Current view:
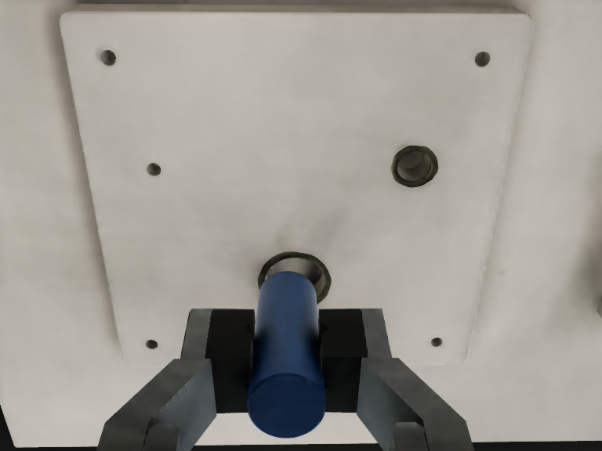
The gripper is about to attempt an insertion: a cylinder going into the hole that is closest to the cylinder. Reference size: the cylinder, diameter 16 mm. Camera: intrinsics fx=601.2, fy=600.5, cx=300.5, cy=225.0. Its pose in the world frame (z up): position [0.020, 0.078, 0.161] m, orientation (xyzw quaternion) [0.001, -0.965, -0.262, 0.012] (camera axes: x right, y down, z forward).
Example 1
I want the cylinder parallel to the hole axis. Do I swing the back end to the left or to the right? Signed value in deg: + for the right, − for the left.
0
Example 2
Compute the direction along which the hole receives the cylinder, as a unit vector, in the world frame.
[0.00, 0.00, -1.00]
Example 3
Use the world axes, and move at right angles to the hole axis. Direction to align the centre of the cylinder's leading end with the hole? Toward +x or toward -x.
-x
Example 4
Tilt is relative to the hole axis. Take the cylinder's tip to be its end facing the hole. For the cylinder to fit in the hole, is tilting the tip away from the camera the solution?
No
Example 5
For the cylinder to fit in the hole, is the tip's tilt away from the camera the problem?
Yes
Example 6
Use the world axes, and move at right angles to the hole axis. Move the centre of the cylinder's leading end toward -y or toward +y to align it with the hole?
+y
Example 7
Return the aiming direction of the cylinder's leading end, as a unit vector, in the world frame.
[0.00, 0.17, -0.98]
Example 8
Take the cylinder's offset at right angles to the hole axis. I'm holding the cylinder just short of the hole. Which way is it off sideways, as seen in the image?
Left.
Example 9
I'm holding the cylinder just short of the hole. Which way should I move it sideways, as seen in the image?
Right.
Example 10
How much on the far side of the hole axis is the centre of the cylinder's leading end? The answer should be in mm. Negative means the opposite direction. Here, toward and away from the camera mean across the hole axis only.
-3.4
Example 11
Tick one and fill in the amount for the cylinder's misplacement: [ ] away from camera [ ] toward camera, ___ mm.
Toward camera, 3.4 mm
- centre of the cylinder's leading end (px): (287,296)
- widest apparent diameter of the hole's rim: 60 px
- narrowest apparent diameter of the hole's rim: 49 px
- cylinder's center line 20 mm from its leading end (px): (287,333)
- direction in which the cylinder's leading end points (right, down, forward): [-0.02, -0.35, 0.94]
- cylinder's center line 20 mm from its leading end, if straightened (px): (287,345)
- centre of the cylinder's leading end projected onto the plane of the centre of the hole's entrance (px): (287,273)
